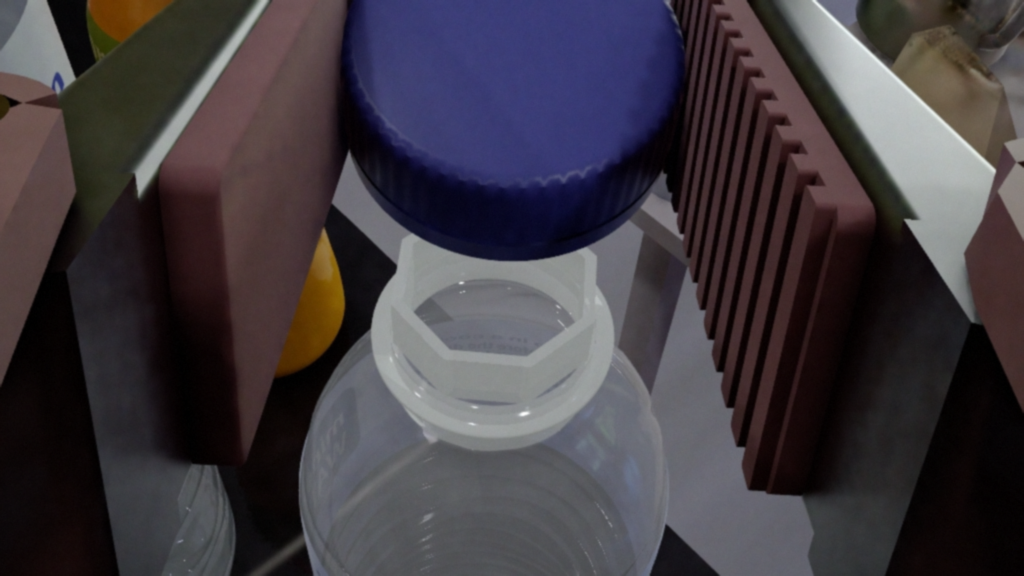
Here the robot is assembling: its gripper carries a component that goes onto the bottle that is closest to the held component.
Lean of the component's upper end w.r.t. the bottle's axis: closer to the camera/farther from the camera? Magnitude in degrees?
closer, 10 deg

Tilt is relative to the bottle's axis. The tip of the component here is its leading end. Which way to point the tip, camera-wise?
Toward the camera.

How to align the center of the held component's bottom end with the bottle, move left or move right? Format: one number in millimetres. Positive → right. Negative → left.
0

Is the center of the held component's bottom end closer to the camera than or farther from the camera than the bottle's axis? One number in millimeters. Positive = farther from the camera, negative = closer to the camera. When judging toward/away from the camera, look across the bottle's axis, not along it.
-3

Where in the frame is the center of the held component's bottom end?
[508, 120]

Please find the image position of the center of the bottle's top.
[496, 279]

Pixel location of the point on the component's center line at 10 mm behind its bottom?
[513, 53]

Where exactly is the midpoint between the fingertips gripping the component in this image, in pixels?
[513, 32]

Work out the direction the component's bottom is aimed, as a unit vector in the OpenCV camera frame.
[-0.05, 0.46, 0.89]

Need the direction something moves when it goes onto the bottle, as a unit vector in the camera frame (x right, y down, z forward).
[-0.05, 0.60, 0.80]

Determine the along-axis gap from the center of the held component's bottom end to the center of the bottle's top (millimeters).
30 mm

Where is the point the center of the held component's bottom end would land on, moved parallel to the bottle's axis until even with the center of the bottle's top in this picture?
[497, 301]
